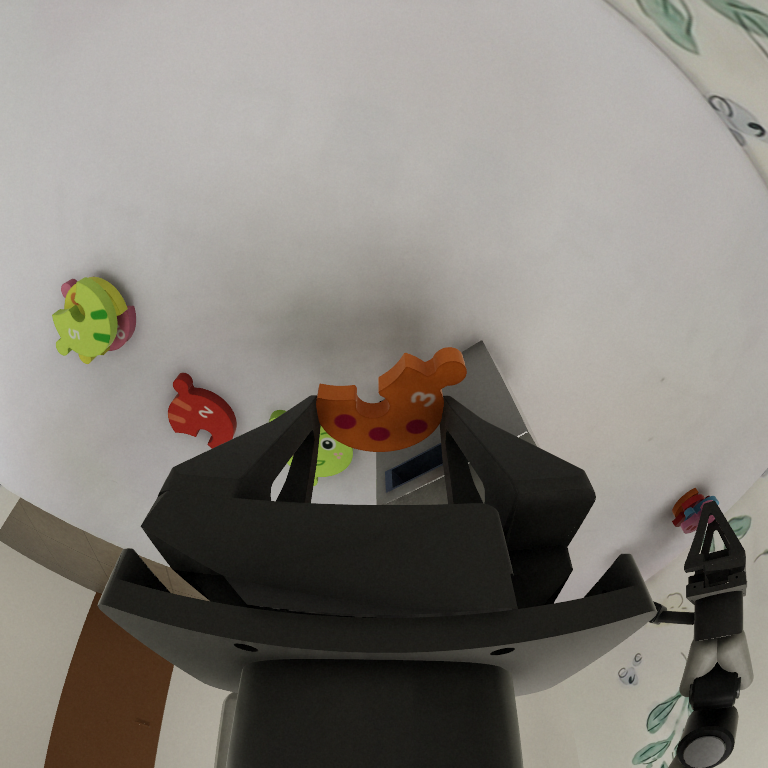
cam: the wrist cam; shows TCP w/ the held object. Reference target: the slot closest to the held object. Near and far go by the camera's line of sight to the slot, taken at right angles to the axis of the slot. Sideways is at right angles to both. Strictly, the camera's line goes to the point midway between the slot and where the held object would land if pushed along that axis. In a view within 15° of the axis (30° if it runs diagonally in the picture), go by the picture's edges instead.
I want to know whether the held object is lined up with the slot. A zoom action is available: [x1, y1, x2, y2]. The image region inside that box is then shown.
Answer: [310, 330, 550, 570]
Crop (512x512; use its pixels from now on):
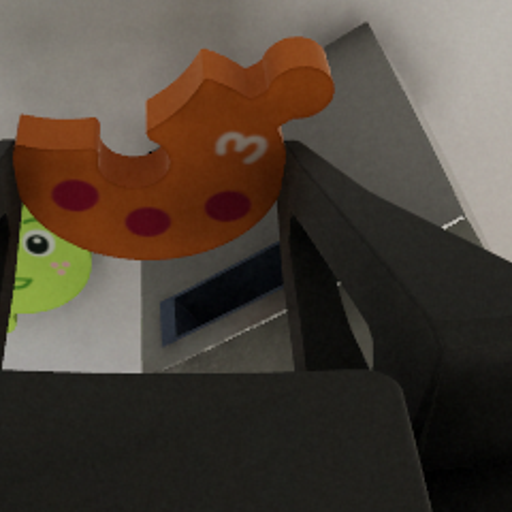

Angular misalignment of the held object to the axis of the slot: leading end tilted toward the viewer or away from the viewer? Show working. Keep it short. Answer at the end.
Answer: Leading end at [221, 229]
30 mm back along its center line: [131, 143]
If it were straight, that would be at [130, 131]
The difference has a component of 8.5 px toward the viewer
At about 2.55 px/mm, that's 8.5 / 2.55 = 3.3 mm
Its tail end leans asin(3.3 / 30) = 6° that way, so its leading end points away from the viewer
Final answer: Away

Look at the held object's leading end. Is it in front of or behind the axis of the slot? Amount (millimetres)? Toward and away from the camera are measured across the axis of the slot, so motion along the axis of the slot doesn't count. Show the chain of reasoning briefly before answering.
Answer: Leading end at [221, 229], slot at [262, 273]
Gap along the axis ≈ 16.1 mm
Pushed straight in, it lands at [262, 274]
Its miss has a component of 0.4 px toward the viewer
Scale that way ≈ 3.06 px/mm
Offset = 0.4 / 3.06 = 0.1 mm
Final answer: In front, 0.1 mm

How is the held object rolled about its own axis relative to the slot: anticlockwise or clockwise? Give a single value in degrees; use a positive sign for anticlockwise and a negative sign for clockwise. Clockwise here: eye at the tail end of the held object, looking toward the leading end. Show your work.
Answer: Across its leading end, its midline runs from [186, 245] to [257, 213]
Matched to the slot, that would run from [186, 248] to [256, 210]
So it's rolled about 5° clockwise
Final answer: -5
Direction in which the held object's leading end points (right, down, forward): [0.58, 0.60, 0.56]
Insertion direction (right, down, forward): [0.59, 0.67, 0.46]
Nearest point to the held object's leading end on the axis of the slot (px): [221, 228]
